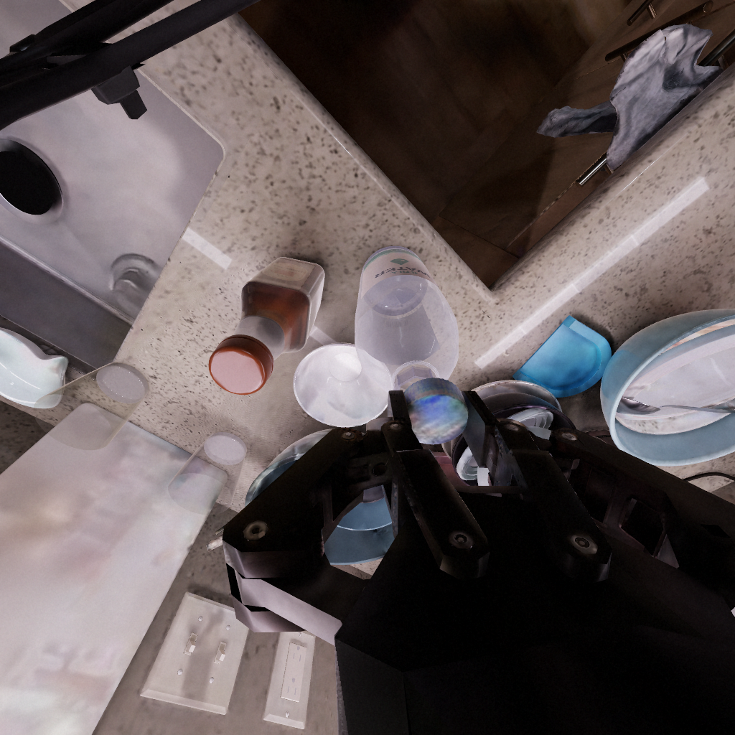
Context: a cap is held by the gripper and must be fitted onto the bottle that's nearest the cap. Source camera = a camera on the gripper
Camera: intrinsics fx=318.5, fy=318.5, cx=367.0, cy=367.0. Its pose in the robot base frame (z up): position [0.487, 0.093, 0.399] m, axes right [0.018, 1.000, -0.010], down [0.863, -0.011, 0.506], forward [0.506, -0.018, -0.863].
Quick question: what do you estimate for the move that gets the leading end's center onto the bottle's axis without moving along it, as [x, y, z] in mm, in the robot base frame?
[5.2, -4.4, 0.0]
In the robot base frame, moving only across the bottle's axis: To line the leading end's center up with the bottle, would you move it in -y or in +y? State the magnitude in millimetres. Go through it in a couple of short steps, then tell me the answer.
Move right ≈ -5.6 mm, along [-0.26, 0.97, 0.00]
Move away from the camera ≈ 3.9 mm, along [0.97, 0.26, 0.00]
y: -5.6 × 0.97 + 3.9 × 0.26 = -4.4 mm
Answer: -y, 4.4 mm
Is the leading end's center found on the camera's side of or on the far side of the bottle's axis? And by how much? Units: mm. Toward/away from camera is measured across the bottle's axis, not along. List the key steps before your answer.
Leading end at [430, 403], bottle at [418, 396]
Gap along the axis ≈ 14.0 mm
Pushed straight on, it lands at [426, 388]
Its miss has a component of 5.6 px towards the camera
Scale that way ≈ 1.44 px/mm
Offset = 5.6 / 1.44 = 3.9 mm
Answer: Camera's side, 3.9 mm
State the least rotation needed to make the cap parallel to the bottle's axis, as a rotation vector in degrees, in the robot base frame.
[0, -1, 0]
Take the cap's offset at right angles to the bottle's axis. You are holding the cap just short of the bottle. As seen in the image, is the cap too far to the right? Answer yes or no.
Yes
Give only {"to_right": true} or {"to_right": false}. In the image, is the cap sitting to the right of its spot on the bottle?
{"to_right": true}
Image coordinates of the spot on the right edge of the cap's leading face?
[462, 396]
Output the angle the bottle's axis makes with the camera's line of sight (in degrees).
36°
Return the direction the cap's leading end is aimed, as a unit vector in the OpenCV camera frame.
[0.01, -0.52, 0.85]
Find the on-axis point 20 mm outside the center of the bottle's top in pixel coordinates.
[423, 418]
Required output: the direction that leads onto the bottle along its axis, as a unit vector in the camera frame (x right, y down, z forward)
[0.01, -0.51, 0.86]
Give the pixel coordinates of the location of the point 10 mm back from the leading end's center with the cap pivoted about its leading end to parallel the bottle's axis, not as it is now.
[434, 415]
